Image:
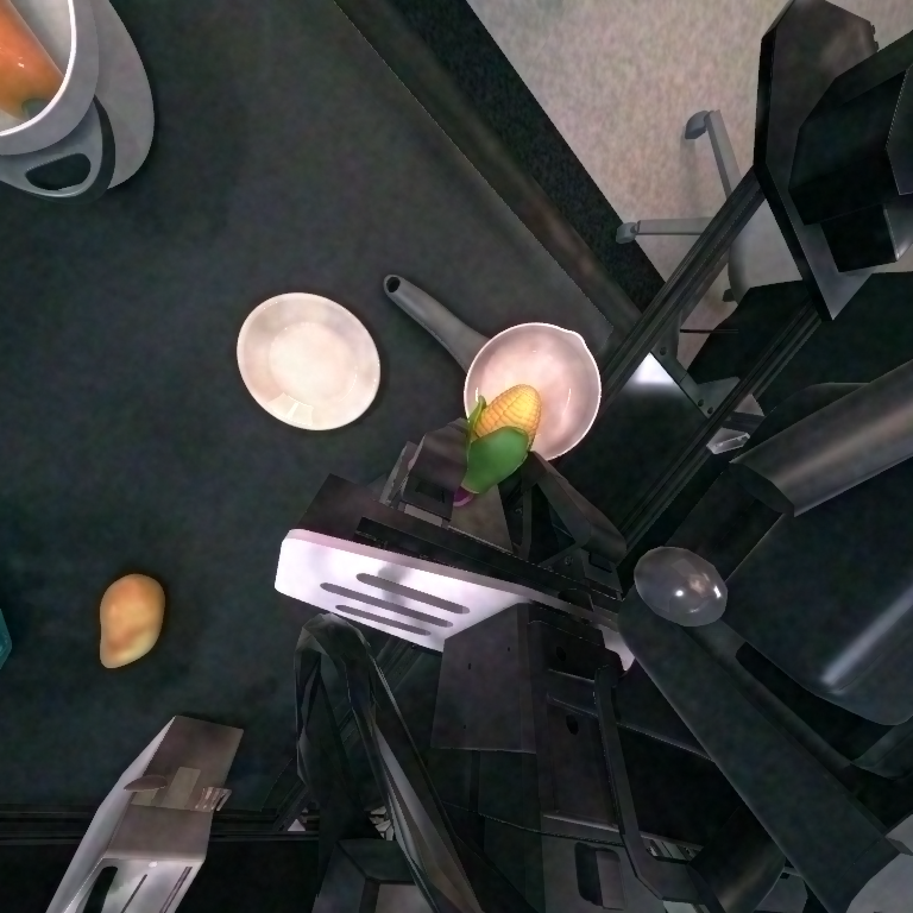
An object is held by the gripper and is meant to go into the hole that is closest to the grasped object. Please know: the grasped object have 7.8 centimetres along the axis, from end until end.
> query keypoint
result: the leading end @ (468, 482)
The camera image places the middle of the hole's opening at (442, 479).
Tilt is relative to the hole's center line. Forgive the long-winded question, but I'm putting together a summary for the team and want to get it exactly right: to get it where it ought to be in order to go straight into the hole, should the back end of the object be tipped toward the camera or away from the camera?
Away
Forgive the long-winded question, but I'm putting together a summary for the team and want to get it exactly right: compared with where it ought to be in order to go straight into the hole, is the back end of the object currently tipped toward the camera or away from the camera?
Toward
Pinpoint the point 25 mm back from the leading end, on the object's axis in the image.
(487, 455)
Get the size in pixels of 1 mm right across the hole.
1.4
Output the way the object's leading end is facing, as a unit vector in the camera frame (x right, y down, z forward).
[-0.47, 0.76, 0.44]
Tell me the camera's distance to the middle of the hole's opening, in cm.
20.8 cm
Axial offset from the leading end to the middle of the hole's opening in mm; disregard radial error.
9 mm
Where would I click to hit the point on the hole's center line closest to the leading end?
(448, 469)
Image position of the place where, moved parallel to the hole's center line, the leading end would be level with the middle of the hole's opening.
(462, 491)
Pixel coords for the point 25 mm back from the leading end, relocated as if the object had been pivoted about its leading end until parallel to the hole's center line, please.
(487, 455)
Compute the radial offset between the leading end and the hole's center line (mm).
17
